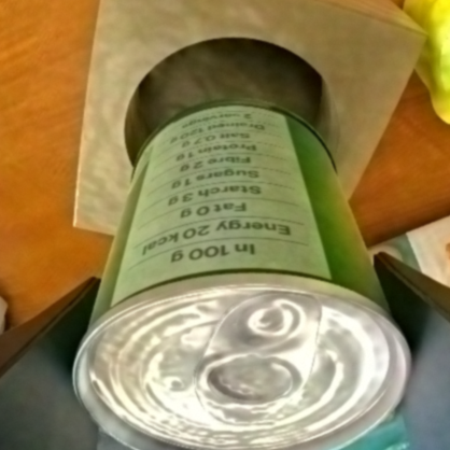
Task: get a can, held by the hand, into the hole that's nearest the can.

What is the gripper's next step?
Tilt the can's back end 7° farther from the camera, pivoting on its leading end. Shift the can 17.0 mm closer to the camera. Then guide it straight in.
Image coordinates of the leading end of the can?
(234, 194)
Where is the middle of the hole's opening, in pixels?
(232, 140)
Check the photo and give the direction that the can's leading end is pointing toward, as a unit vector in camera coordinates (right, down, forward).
[-0.02, -0.44, 0.90]
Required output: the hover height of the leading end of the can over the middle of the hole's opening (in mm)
6.4
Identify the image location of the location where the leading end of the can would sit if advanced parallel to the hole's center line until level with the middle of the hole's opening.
(234, 182)
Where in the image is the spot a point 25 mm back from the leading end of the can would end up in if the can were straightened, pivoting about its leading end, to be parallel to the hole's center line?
(236, 248)
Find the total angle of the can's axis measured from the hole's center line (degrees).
7
